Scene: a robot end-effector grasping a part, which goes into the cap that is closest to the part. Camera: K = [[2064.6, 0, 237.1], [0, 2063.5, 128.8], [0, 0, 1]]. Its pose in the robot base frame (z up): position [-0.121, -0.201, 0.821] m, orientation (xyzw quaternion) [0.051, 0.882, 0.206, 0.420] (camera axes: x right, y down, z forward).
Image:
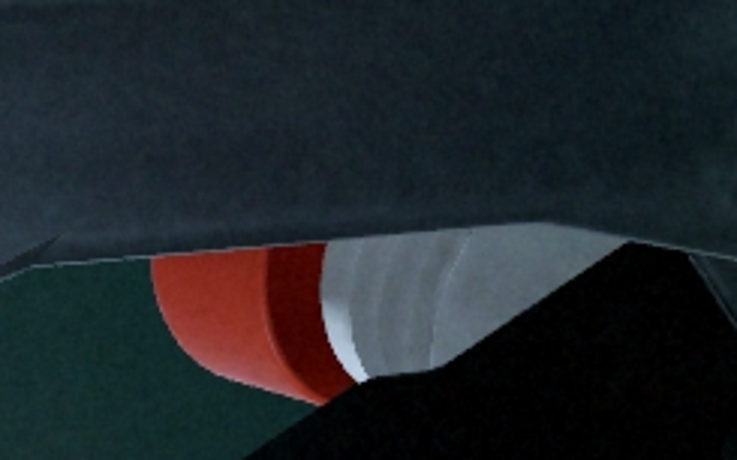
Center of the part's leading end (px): (418, 261)
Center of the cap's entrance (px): (372, 264)
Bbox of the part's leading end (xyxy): [311, 131, 519, 388]
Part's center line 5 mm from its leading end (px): (454, 276)
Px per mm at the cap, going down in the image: 10.2
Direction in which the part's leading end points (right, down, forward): [-0.56, -0.21, 0.80]
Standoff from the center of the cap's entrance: 15.3 mm
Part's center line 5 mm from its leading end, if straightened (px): (459, 268)
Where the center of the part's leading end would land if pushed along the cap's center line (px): (305, 239)

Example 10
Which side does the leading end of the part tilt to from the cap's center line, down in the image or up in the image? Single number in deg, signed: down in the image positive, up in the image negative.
-8

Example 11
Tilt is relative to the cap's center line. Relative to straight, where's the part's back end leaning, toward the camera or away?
It's leaning toward the camera.

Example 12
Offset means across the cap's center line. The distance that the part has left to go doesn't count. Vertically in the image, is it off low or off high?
High

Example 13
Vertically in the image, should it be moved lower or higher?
Lower

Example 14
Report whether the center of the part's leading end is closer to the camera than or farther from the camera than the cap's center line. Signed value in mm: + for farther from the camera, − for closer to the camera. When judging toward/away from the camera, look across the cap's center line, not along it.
-9.3

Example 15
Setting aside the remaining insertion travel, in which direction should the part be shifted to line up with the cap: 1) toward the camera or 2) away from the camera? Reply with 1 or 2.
2

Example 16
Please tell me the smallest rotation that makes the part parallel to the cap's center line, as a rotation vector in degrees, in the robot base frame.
[0, -8, 5]

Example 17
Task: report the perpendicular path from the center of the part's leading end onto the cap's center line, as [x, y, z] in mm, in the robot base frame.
[0.0, 6.2, -7.1]

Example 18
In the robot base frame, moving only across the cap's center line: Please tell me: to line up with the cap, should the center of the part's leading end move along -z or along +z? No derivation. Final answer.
-z

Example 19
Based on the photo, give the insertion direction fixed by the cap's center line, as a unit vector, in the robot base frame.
[1.00, 0.00, 0.00]
